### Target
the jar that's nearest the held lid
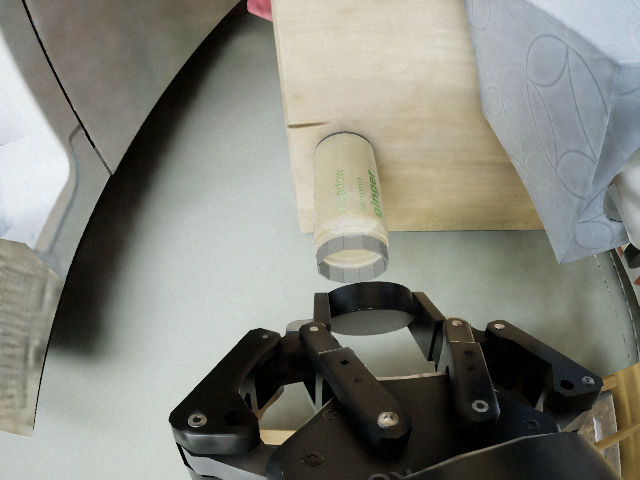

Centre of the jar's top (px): (352, 267)
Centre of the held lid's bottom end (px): (367, 299)
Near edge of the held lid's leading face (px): (367, 281)
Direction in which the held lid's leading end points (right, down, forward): [0.00, -0.85, 0.53]
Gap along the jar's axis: 22.2 mm
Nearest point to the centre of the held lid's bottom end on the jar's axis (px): (354, 302)
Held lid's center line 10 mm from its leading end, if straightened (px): (368, 316)

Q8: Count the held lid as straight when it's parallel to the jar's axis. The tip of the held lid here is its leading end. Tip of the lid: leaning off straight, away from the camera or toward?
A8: Toward

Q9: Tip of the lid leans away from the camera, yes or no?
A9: No

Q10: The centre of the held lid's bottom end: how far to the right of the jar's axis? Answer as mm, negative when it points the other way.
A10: 7.1

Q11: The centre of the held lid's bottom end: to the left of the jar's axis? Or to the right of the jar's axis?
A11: Right

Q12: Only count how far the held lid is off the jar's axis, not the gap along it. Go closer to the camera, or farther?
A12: Farther.
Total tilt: 2°
